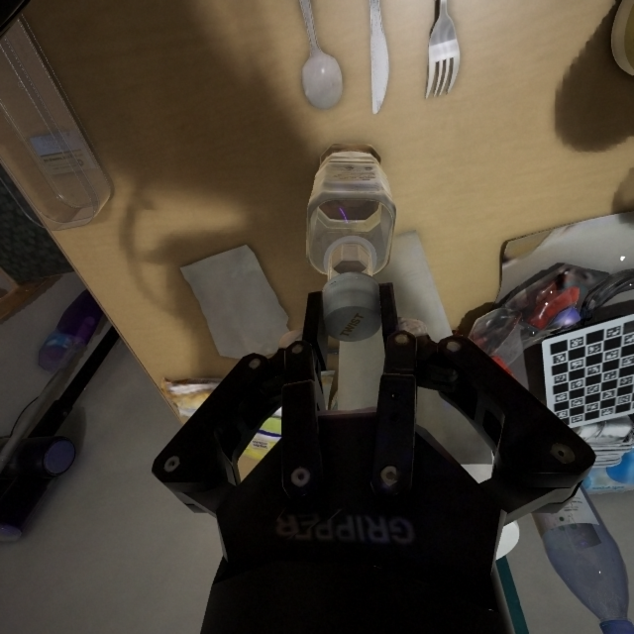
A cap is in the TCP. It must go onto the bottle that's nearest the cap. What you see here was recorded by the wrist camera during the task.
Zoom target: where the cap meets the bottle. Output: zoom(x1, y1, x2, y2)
zoom(280, 250, 380, 350)
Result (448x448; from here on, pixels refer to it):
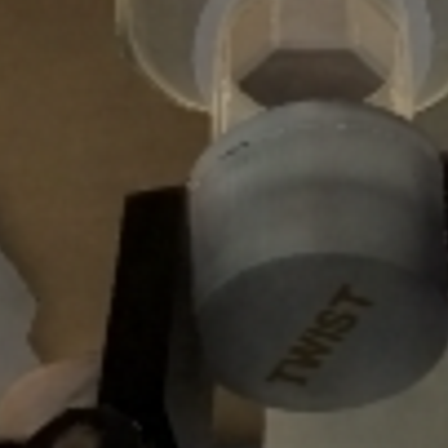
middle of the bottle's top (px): (311, 130)
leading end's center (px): (316, 196)
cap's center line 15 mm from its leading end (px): (320, 293)
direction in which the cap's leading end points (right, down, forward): [0.03, -0.77, 0.64]
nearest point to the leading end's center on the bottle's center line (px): (311, 180)
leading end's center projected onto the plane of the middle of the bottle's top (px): (316, 146)

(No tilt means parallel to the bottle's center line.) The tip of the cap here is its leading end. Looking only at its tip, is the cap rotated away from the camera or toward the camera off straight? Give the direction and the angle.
Toward the camera, 14°

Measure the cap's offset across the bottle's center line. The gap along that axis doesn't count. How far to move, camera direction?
2.4 mm toward the camera.

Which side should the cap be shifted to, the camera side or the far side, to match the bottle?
The camera side, 2.4 mm.
